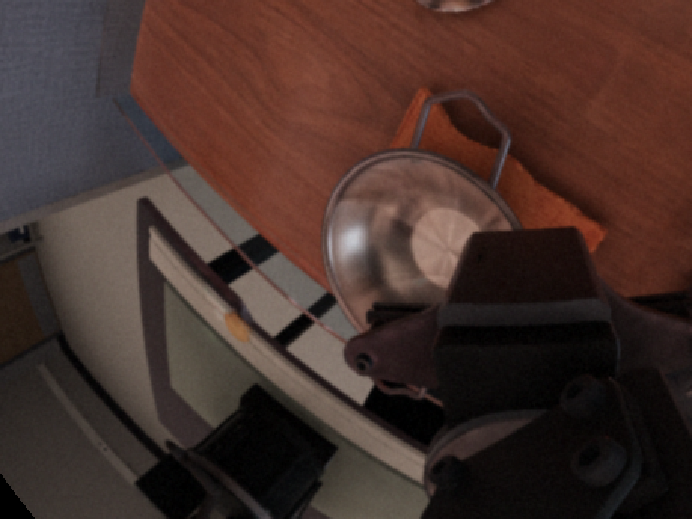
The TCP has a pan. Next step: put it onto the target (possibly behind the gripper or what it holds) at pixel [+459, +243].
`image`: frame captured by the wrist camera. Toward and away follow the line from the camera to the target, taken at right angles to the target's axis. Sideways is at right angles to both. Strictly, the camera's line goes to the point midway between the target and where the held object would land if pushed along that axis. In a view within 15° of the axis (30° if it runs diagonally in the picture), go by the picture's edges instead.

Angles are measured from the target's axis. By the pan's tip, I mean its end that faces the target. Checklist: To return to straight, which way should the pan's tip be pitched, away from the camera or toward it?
The tip should be pitched 5° toward the camera.
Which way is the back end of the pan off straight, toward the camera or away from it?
Toward the camera, by 5°.
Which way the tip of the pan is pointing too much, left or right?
It points too much to the right.
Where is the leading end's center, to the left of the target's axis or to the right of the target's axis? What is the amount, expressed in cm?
Left, 0.16 cm
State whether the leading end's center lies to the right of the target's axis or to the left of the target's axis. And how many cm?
Left, 0.16 cm
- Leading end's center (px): [449, 249]
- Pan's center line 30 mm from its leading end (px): [417, 272]
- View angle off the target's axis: 35°
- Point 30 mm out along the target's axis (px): [433, 274]
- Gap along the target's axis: 0.92 cm
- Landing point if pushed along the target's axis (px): [457, 241]
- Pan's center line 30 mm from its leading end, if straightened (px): [421, 282]
